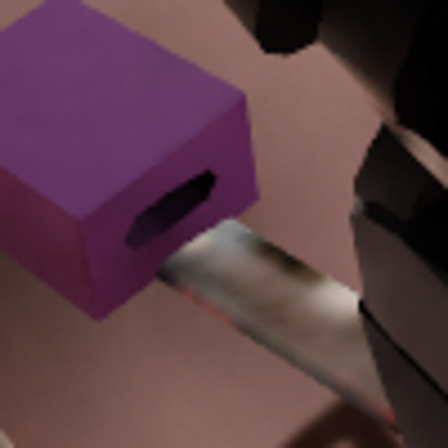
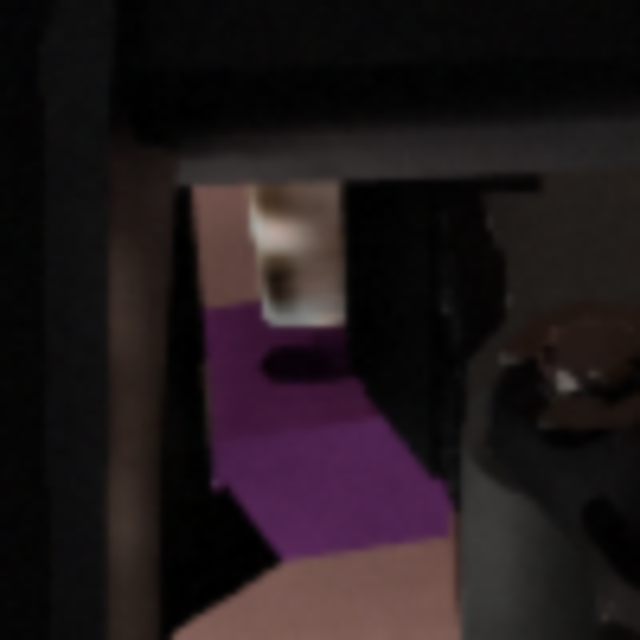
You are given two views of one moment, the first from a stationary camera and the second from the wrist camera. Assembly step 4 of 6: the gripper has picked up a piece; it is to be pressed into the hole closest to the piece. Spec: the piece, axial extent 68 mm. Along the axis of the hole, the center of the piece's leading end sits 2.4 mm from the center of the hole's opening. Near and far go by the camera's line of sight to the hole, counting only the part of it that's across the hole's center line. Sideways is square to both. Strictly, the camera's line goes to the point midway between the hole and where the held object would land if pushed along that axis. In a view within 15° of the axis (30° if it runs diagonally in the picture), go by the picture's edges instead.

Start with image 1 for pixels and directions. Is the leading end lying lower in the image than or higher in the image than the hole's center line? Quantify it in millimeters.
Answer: lower, 1.5 mm
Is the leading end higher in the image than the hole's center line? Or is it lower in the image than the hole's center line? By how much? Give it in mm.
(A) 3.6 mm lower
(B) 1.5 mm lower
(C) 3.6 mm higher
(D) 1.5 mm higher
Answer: B
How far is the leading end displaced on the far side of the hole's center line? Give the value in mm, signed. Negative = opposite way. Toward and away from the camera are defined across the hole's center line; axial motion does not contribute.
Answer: 2.2
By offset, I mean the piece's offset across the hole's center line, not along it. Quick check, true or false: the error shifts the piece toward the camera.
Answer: False
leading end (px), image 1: (194, 247)
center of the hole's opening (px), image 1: (171, 208)
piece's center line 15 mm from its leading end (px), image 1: (330, 337)
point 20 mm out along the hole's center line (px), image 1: (355, 328)
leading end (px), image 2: (322, 313)
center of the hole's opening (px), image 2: (327, 360)
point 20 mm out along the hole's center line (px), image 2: (321, 224)
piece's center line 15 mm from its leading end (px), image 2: (317, 209)
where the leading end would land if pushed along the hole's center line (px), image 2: (323, 329)
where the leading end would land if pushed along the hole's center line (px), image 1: (174, 234)
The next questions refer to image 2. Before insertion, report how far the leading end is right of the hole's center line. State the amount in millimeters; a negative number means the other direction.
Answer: -0.2
